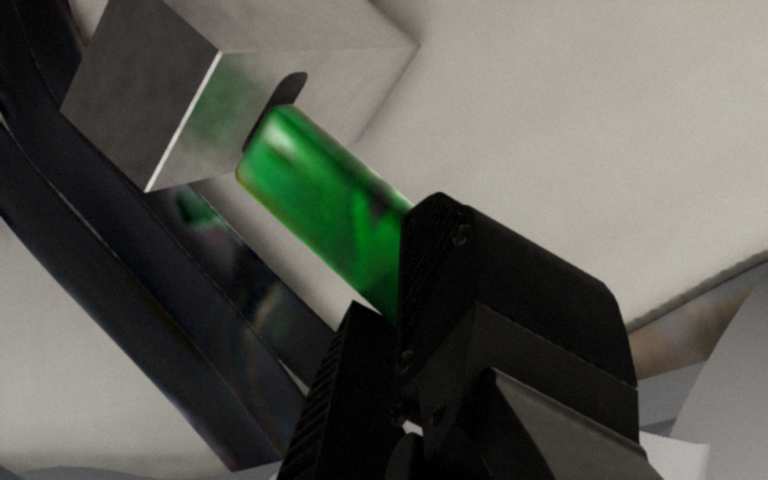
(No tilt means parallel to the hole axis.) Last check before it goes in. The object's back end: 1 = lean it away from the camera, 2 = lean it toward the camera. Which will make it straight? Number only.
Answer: 1
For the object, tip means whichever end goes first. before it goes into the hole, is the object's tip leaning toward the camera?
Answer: no
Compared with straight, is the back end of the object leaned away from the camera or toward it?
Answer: Toward the camera
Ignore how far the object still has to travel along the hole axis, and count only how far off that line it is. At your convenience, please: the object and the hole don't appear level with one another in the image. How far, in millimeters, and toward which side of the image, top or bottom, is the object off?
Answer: Toward the bottom, 6.6 mm
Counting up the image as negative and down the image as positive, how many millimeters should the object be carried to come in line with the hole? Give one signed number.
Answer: -6.6 mm
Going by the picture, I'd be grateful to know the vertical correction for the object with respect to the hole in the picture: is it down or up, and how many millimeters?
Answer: Up, 6.6 mm
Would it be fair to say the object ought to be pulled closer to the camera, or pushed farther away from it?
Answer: pushed
